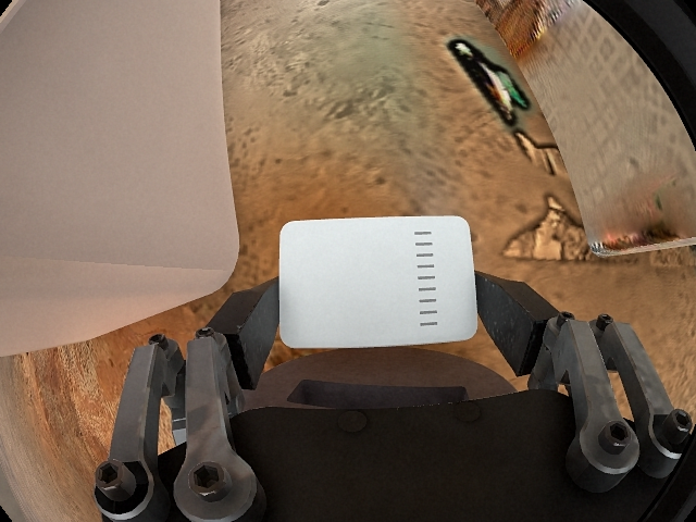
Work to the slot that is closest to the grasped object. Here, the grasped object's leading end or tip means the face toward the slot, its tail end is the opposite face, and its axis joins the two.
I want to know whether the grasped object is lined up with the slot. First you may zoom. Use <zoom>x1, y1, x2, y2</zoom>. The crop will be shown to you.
<zoom>180, 142, 560, 522</zoom>
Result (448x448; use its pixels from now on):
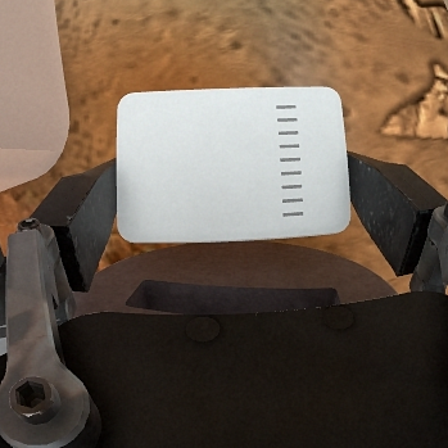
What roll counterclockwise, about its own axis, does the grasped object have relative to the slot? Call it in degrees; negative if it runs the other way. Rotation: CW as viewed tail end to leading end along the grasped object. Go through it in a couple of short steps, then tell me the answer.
Across its leading end, its midline runs from (129, 240) to (337, 230)
Matched to the slot, that would run from (135, 238) to (342, 232)
So it's rolled about 11° counterclockwise
Answer: 11
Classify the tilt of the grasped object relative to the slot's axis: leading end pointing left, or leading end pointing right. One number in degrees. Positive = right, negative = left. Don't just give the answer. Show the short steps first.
Leading end at (235, 238)
50 mm back along its center line: (229, 100)
If it were straight, that would be at (233, 94)
The difference has a component of 4.2 px left
At about 2.84 px/mm, that's 4.2 / 2.84 = 1.5 mm
Its tail end leans asin(1.5 / 50) = 2° that way, so its leading end points right
Answer: 2
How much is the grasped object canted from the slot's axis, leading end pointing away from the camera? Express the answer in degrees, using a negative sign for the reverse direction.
-15
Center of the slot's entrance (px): (234, 301)
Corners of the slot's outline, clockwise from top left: (144, 279), (335, 287), (345, 319), (122, 305)
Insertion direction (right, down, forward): [0.03, 1.00, 0.08]
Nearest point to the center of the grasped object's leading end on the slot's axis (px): (234, 237)
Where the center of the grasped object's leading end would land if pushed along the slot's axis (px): (234, 302)
